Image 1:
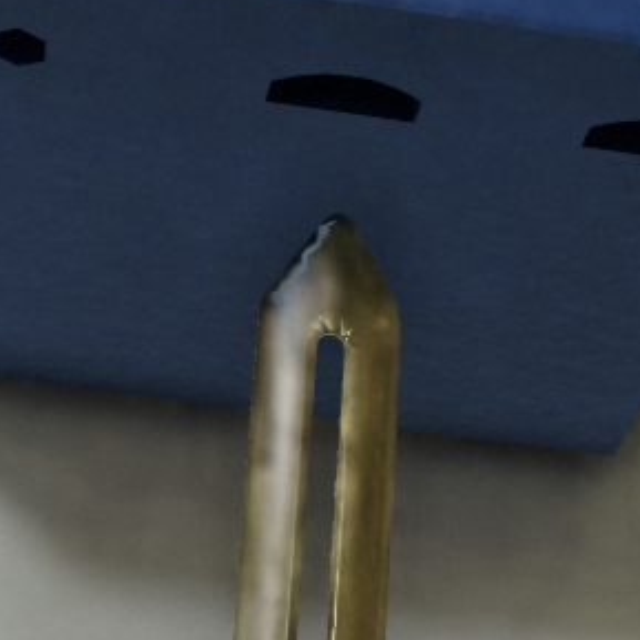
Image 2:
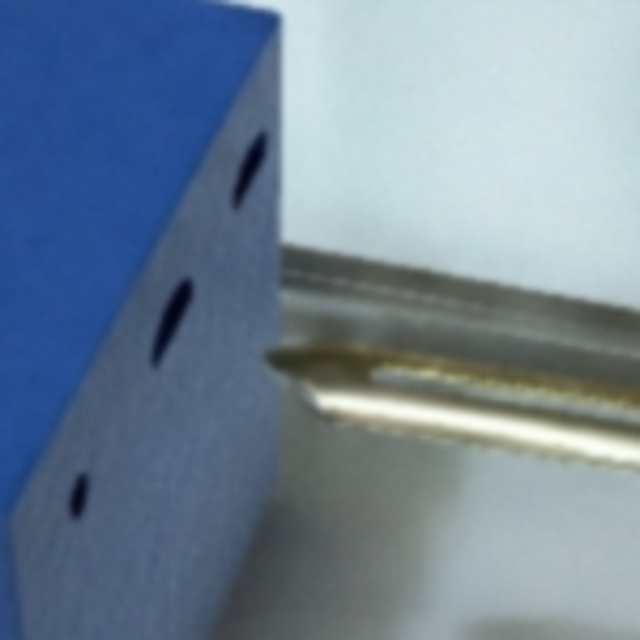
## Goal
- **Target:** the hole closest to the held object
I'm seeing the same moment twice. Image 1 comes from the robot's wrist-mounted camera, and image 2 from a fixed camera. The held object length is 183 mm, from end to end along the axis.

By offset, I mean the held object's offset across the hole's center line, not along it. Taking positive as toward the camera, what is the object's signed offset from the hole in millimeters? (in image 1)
-3 mm
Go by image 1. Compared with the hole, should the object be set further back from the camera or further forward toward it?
Further forward
